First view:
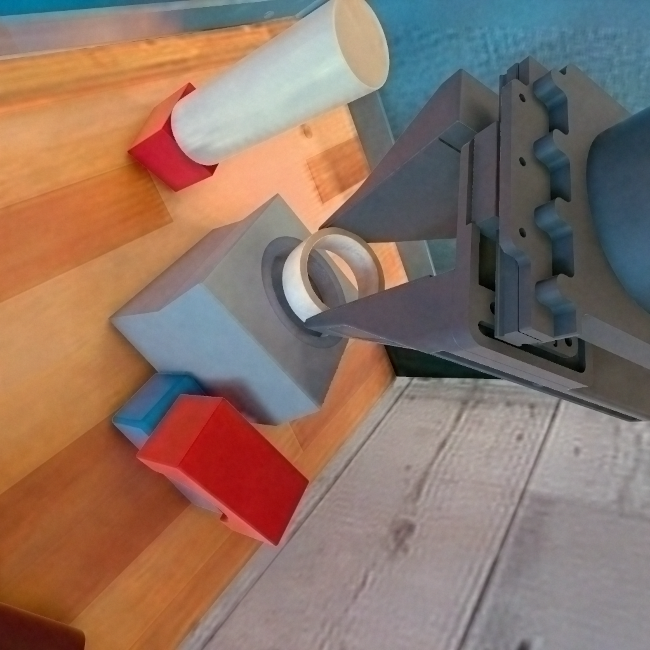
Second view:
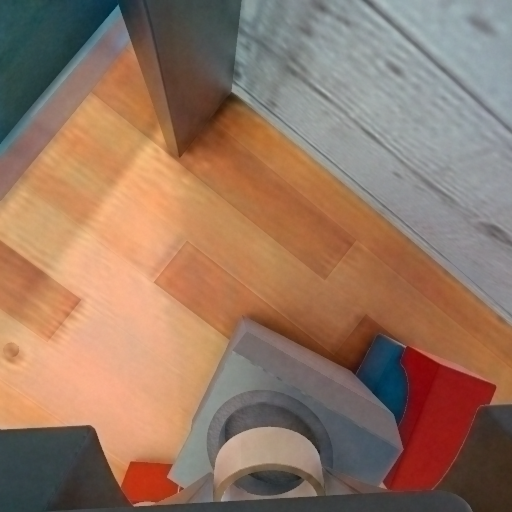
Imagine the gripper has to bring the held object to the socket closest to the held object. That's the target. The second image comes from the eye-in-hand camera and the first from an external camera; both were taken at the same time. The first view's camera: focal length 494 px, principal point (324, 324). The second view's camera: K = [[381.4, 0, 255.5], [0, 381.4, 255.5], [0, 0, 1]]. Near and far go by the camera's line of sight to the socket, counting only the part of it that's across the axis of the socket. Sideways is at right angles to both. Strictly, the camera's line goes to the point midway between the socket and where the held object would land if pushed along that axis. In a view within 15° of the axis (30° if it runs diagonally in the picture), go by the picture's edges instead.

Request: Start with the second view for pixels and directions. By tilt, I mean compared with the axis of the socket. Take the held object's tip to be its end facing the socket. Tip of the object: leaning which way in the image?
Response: Left
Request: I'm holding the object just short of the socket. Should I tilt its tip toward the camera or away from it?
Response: Away from the camera.
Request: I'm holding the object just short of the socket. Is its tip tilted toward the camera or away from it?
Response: Toward the camera.
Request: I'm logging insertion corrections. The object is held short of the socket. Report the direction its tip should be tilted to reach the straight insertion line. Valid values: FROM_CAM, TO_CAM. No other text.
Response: FROM_CAM
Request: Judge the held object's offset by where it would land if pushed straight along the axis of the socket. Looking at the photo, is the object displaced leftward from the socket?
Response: No
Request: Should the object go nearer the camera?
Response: No
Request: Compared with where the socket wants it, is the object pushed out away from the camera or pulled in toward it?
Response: Pulled in
